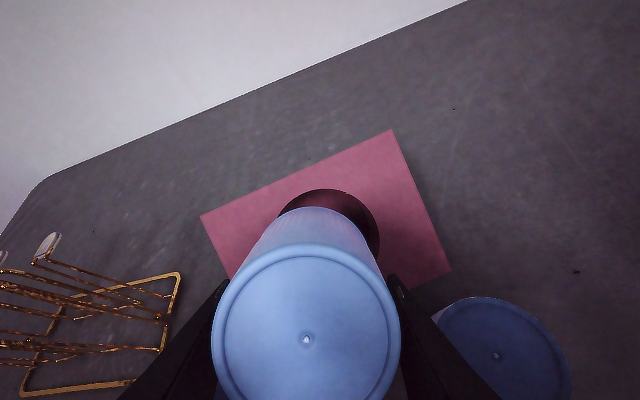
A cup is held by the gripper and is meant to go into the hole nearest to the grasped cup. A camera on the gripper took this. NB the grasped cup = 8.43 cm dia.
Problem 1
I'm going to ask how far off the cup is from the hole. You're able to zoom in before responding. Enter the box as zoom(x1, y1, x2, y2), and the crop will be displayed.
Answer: zoom(120, 70, 450, 400)
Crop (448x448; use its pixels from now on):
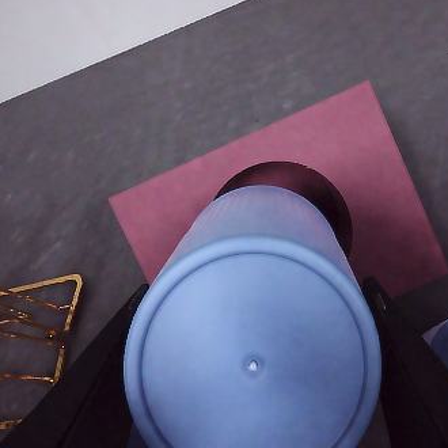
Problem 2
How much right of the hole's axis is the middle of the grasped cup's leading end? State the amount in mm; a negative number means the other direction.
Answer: -9.9
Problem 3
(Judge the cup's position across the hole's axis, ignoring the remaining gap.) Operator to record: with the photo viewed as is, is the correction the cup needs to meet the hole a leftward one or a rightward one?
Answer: Rightward
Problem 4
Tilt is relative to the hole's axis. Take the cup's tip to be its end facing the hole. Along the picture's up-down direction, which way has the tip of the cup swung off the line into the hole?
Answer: Downward
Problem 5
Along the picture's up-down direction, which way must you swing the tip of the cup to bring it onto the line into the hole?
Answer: Upward
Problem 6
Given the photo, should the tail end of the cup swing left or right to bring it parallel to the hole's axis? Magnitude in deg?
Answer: 0°
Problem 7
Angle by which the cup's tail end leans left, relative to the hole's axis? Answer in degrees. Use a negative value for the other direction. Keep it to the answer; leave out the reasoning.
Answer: 0
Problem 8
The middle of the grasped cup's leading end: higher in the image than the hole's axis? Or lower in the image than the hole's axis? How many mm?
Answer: lower, 11.5 mm
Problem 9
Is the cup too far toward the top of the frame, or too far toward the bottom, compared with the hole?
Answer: Too far toward the bottom
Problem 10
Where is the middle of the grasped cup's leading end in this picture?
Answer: [261, 264]
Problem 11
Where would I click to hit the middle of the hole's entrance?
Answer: [278, 234]
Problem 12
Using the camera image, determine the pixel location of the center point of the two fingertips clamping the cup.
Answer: [256, 293]
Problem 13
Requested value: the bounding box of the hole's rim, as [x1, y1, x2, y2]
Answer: [205, 161, 352, 306]
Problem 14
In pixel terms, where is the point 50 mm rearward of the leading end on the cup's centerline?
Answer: [258, 291]
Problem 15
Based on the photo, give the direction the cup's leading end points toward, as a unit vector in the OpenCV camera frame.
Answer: [-0.01, 0.05, 1.00]
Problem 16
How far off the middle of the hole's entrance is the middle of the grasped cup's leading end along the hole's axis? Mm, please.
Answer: Can't tell exactly when looking along the axis: roughly 13 to 34 mm. A look from the side would settle it.
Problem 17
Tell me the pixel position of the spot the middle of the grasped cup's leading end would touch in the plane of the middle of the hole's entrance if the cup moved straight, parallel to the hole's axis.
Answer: [262, 254]
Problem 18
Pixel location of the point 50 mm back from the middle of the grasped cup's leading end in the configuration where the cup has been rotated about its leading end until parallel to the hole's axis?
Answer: [258, 305]
